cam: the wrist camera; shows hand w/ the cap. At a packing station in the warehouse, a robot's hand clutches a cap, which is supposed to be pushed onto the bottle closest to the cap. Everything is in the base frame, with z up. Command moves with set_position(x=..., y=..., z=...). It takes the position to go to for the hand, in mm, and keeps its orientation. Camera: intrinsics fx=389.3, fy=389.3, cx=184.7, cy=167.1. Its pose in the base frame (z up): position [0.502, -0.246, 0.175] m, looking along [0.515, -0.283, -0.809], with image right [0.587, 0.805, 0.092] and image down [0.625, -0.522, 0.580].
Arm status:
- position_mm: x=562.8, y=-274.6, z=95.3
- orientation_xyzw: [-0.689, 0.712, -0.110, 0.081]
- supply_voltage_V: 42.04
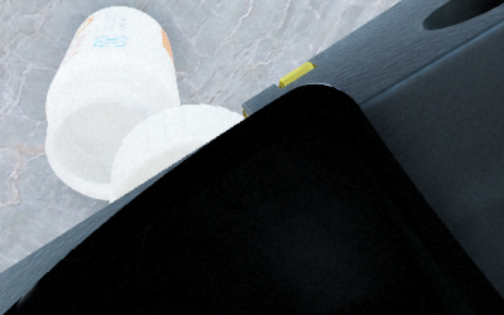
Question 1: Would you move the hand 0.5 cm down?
set_position(x=562.8, y=-274.6, z=90.3)
